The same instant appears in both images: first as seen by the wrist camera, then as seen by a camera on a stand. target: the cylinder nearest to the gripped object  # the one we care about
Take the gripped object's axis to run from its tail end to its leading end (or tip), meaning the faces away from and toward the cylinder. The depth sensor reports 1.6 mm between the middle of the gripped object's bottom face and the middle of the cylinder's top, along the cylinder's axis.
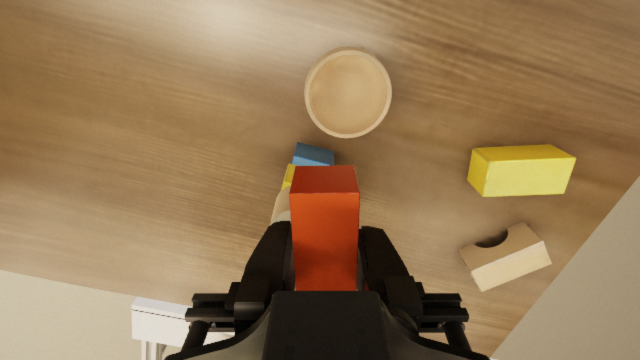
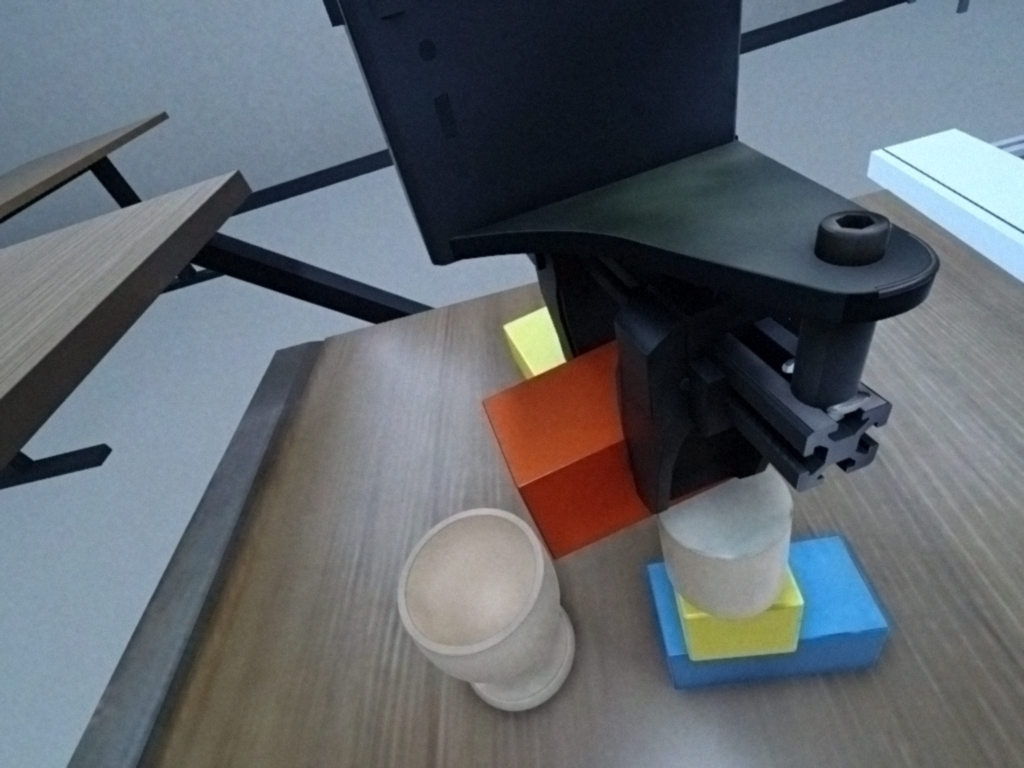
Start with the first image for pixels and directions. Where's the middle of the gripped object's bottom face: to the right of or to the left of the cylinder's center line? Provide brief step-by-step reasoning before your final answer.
Leading end at (325, 217), cylinder at (295, 232)
Gap along the axis ≈ 1.6 mm
Pushed straight on, it lands at (325, 216)
Its miss has a component of 28.6 px to the right
Scale that way ≈ 1.83 px/mm
Offset = 28.6 / 1.83 = 15.6 mm
Answer: right
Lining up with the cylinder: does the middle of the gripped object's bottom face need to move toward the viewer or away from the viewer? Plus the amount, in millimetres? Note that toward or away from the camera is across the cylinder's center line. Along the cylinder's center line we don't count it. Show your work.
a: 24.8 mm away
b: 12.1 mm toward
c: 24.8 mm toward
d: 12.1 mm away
The first image: leading end at (325, 217), cylinder at (295, 232)
The second image: leading end at (643, 463), cylinder at (720, 498)
Let g be the gap along the axis, d the offset away from the first image's camera, and s the offset to the right in the first image
s ≈ 15.7 mm
In the first image it looks -9.6 mm out along the axis: 0.6 g + 0.8 d - 0.06 s = -9.6
In the second image it looks -17.8 mm across the axis (right is positive): 0.89 d - 0.45 s = -17.8
Solving: g = 1.7 mm, d = -12.1 mm
Answer: d
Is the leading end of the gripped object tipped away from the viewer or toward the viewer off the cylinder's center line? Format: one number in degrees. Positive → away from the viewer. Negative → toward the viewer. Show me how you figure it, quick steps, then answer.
Leading end at (325, 217)
20 mm back along its center line: (325, 240)
If it were straight, that would be at (325, 241)
The difference has a component of 0.9 px toward the viewer
At about 1.7 px/mm, that's 0.9 / 1.7 = 0.5 mm
Its tail end leans asin(0.5 / 20) = 1° that way, so its leading end points away from the viewer
Answer: 1
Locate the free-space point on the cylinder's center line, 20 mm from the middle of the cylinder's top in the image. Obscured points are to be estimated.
(292, 257)
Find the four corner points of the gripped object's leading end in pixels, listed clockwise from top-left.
(294, 165), (354, 164), (351, 262), (300, 262)
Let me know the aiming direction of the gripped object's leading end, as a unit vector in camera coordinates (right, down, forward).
[0.00, -0.42, 0.91]
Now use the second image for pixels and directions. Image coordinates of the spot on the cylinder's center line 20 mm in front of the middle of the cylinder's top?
(718, 443)
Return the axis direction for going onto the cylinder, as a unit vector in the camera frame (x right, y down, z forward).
[0.28, 0.72, 0.64]
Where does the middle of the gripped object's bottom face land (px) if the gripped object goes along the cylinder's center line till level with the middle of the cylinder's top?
(643, 466)
